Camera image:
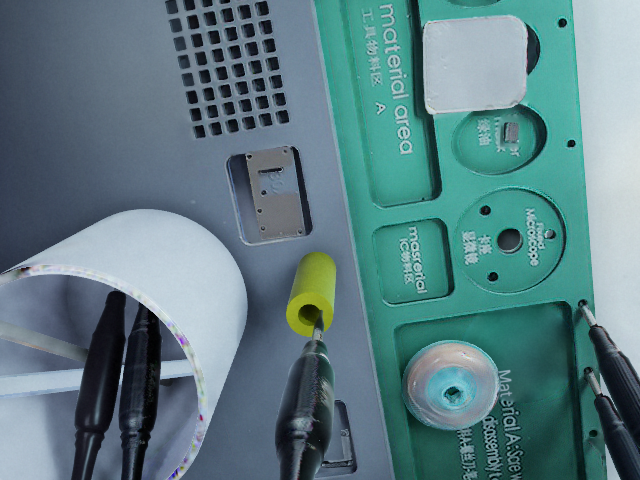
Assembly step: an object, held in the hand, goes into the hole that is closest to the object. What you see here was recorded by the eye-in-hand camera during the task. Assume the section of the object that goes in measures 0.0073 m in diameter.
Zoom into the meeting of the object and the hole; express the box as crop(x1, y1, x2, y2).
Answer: crop(270, 270, 370, 370)
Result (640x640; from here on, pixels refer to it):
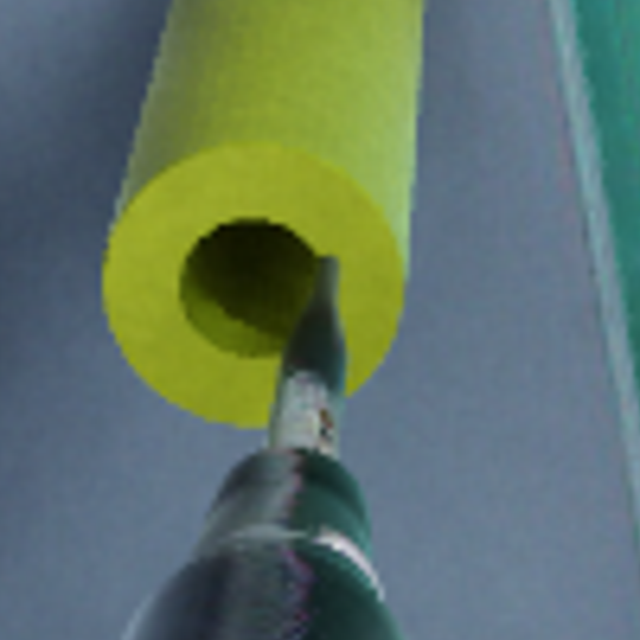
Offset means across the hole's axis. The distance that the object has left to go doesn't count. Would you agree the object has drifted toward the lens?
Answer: Yes
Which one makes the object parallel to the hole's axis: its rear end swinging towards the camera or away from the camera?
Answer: Away
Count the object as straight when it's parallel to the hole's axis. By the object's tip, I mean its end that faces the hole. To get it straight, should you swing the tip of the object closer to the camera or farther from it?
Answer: closer
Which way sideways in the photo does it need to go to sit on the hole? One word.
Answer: left
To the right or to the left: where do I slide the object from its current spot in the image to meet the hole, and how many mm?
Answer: To the left, 3.8 mm
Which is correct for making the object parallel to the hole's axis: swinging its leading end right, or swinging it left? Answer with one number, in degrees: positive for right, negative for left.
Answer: -1
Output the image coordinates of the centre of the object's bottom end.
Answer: (329, 259)
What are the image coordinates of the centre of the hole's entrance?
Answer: (252, 288)
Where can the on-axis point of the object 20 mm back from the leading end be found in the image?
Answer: (309, 394)
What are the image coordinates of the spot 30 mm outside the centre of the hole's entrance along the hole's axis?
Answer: (213, 526)
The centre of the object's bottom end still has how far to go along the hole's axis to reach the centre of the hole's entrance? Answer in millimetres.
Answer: 1.5 mm
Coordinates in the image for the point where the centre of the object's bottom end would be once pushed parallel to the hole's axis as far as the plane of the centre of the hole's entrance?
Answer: (330, 249)
